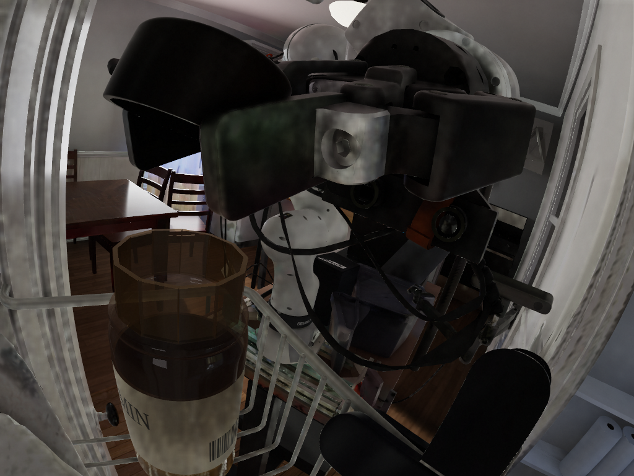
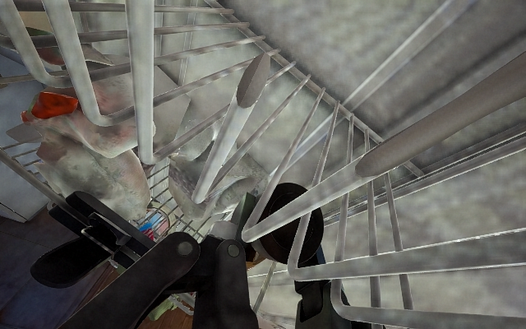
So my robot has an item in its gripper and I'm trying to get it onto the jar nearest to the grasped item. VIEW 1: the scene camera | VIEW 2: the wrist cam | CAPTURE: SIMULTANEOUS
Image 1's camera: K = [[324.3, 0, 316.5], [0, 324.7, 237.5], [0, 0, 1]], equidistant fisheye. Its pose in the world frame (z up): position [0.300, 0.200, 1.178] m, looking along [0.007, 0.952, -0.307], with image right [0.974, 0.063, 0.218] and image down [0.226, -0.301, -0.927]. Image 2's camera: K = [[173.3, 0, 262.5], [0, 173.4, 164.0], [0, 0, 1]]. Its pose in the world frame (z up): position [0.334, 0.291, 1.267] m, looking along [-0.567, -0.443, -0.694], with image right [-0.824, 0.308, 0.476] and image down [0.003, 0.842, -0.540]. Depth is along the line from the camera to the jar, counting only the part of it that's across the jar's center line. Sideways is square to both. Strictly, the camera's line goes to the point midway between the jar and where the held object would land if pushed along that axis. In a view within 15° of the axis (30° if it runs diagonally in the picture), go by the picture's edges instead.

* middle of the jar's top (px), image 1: [180, 252]
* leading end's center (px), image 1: [182, 128]
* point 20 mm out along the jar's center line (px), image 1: [187, 180]
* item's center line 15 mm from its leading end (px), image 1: [207, 75]
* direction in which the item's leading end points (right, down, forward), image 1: [-0.38, 0.92, 0.08]
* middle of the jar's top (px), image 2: [251, 236]
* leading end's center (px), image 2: [277, 222]
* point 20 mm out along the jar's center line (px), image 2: [263, 229]
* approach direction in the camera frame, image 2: [-0.48, 0.54, 0.69]
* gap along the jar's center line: 3.30 cm
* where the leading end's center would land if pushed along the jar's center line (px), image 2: [255, 235]
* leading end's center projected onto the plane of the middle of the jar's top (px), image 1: [169, 250]
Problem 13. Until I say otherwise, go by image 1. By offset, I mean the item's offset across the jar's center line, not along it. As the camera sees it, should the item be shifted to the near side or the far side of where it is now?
the near side
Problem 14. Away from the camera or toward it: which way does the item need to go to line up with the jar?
toward
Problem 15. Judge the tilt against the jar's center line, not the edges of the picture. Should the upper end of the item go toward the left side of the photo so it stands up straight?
Yes
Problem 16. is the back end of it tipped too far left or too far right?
right
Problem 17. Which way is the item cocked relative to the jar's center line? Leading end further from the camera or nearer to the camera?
nearer
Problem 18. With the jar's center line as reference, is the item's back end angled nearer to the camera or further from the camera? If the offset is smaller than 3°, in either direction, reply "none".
further
